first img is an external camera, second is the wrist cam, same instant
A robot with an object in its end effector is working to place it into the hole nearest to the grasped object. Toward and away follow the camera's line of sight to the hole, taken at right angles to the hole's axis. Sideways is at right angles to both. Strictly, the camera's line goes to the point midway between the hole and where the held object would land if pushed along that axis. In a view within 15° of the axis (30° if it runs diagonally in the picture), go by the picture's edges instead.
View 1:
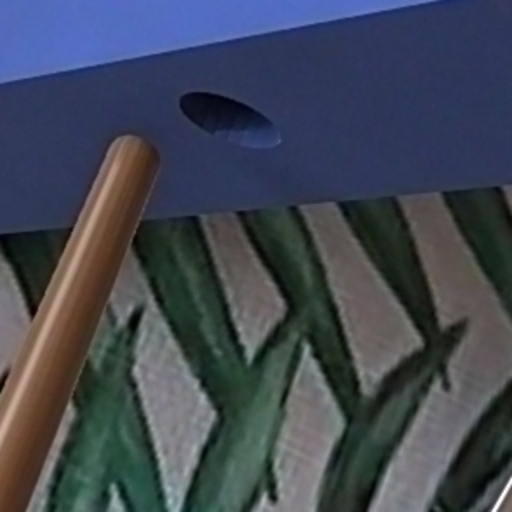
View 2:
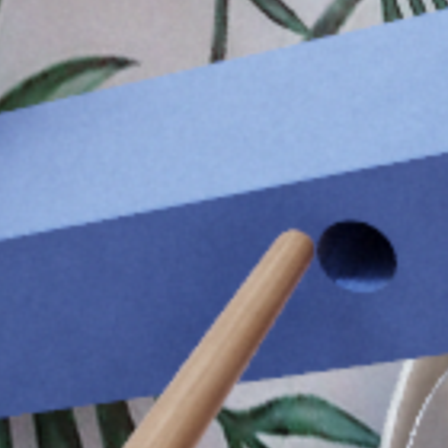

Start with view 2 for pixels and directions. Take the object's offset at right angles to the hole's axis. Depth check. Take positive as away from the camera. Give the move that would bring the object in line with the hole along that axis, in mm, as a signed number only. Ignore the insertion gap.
+0.6

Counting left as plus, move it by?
-4.9 mm

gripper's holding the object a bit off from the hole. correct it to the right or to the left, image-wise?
to the right

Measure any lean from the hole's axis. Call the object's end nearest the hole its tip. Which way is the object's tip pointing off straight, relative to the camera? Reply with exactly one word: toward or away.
toward

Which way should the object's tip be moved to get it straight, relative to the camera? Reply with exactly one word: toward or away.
away
